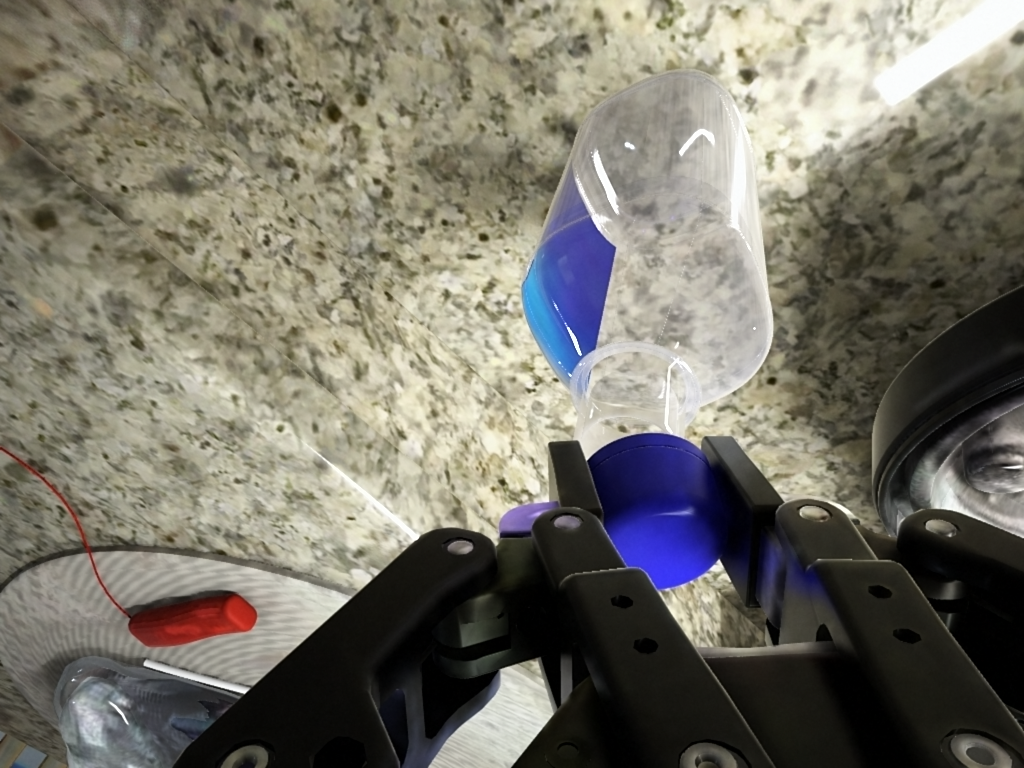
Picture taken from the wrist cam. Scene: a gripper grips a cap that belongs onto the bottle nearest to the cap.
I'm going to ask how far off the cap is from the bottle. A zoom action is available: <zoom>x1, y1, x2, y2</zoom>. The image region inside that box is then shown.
<zoom>470, 340, 740, 610</zoom>
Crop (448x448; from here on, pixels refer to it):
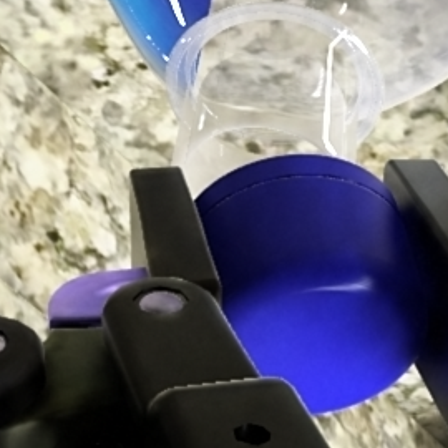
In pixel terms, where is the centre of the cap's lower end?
[287, 236]
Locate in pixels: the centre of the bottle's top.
[260, 187]
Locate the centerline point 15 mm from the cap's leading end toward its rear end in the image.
[307, 322]
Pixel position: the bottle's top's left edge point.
[168, 175]
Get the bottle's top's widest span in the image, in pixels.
183 px
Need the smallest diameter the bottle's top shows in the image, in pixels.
130 px
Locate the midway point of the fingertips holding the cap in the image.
[277, 231]
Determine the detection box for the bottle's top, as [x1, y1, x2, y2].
[170, 117, 354, 250]
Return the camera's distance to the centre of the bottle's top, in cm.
17.0 cm
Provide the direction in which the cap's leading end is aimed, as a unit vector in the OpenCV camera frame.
[-0.03, -0.61, 0.79]
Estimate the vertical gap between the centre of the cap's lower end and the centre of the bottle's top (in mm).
6.2 mm
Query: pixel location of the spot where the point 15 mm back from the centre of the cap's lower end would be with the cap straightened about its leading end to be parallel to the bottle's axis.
[278, 323]
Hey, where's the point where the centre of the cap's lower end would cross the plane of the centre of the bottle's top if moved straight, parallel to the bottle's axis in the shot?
[290, 203]
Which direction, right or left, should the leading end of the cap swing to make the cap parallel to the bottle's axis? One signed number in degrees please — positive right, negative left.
+13.6
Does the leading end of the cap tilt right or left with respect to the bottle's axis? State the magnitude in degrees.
Left, 13.6°
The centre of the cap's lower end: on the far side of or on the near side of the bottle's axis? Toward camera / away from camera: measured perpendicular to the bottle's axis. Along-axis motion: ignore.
Far side
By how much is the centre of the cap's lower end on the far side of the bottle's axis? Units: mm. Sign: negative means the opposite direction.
+2.4
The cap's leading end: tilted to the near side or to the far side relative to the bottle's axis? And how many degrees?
Far side, 1.5°
